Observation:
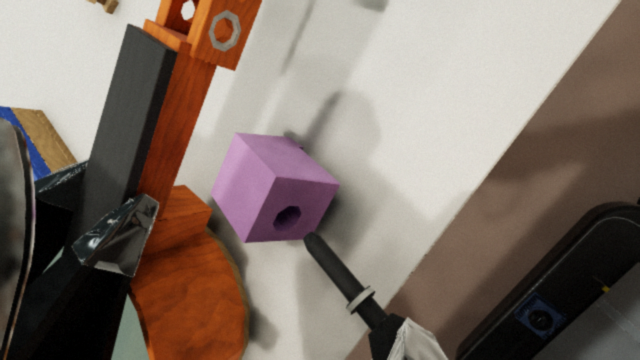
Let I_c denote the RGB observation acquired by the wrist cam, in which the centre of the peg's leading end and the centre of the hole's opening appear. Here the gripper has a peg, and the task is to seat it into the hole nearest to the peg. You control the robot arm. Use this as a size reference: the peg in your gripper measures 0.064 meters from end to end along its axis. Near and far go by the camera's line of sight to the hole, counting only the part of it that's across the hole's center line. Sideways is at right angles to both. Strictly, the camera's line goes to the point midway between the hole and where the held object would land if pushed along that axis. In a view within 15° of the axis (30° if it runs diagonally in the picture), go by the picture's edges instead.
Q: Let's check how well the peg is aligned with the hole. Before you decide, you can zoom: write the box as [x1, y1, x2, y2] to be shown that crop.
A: [270, 190, 400, 320]
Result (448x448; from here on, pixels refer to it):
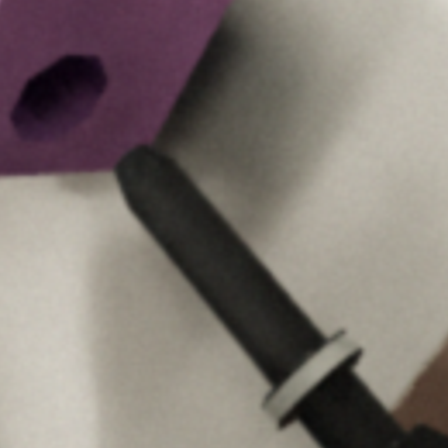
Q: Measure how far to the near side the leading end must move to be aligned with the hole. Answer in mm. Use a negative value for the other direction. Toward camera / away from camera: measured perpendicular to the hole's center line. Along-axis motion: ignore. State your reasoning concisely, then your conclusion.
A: Leading end at (129, 157), hole at (60, 98)
Gap along the axis ≈ 11.3 mm
Pushed straight in, it lands at (76, 96)
Its miss has a component of 8.8 px to the far side
Scale that way ≈ 5.05 px/mm
Offset = 8.8 / 5.05 = 1.7 mm
Final answer: +1.7
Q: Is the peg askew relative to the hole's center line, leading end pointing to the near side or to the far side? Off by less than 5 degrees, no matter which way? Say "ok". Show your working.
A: If it were straight, the peg would be seen about 58° from end-on
It's seen about 70° from end-on
Its back end leans 70 - 58 = 12° to the far side, so its leading end points to the near side
Final answer: near side
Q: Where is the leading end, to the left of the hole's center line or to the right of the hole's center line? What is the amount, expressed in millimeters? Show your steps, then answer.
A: Leading end at (129, 157), hole at (60, 98)
Gap along the axis ≈ 11.3 mm
Pushed straight in, it lands at (76, 96)
Its miss has a component of 13.9 px right
Scale that way ≈ 8.56 px/mm
Offset = 13.9 / 8.56 = 1.6 mm
Final answer: right, 1.6 mm
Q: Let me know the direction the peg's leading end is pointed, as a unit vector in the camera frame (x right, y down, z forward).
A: [-0.62, -0.66, 0.43]
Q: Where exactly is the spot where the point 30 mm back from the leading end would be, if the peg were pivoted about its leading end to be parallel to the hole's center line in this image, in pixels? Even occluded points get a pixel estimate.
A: (304, 358)
